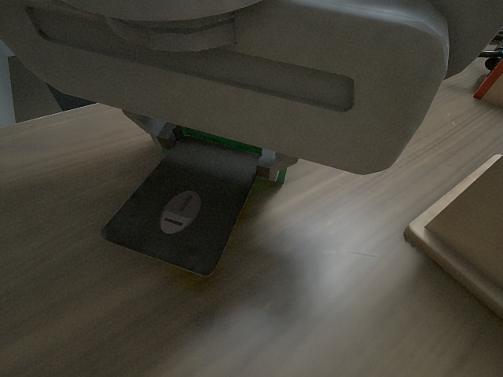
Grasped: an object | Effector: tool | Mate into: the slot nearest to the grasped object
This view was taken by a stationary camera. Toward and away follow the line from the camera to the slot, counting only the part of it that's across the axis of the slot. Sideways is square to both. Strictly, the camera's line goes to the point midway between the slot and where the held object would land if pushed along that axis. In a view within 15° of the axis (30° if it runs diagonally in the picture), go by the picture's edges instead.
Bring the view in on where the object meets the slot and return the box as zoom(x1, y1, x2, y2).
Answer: zoom(70, 30, 310, 270)
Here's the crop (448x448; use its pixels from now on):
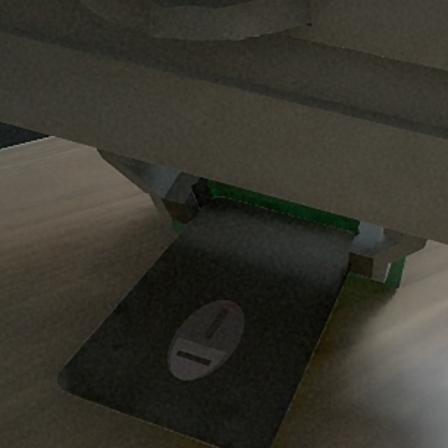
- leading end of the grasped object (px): (287, 216)
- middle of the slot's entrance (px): (287, 215)
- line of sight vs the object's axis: 43°
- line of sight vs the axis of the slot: 46°
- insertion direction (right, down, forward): [0.30, -0.73, 0.62]
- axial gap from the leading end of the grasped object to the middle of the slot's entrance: 5.1 mm
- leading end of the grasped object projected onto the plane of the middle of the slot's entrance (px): (291, 208)
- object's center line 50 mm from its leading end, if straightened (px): (235, 305)
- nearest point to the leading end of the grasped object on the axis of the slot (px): (282, 222)

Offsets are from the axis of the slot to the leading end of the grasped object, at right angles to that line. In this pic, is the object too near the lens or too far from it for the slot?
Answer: Too near

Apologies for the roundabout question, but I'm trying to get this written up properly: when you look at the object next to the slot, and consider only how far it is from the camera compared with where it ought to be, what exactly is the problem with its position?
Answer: It's too close to the camera

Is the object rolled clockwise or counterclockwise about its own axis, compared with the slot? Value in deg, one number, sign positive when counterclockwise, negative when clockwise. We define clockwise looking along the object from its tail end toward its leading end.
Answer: -1

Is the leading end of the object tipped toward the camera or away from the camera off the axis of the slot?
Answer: away

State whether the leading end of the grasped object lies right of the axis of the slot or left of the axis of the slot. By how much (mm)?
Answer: right, 0.3 mm

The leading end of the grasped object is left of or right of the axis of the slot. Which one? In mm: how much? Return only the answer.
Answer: right, 0.3 mm
